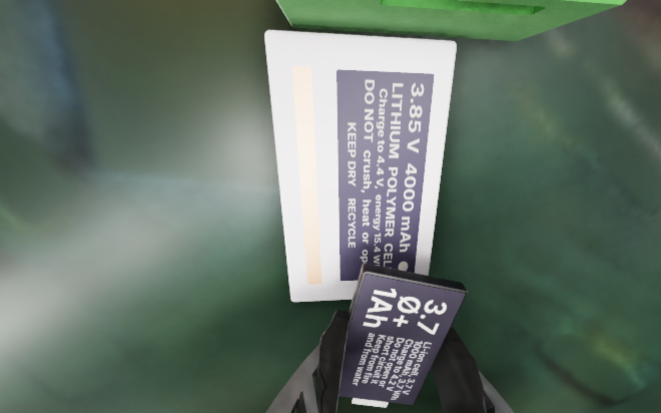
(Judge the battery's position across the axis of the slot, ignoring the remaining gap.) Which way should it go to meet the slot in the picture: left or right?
Right
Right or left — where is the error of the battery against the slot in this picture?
Left
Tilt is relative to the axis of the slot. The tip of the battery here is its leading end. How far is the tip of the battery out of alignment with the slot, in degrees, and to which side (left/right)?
13 degrees, right
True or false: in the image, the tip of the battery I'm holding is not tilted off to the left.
True
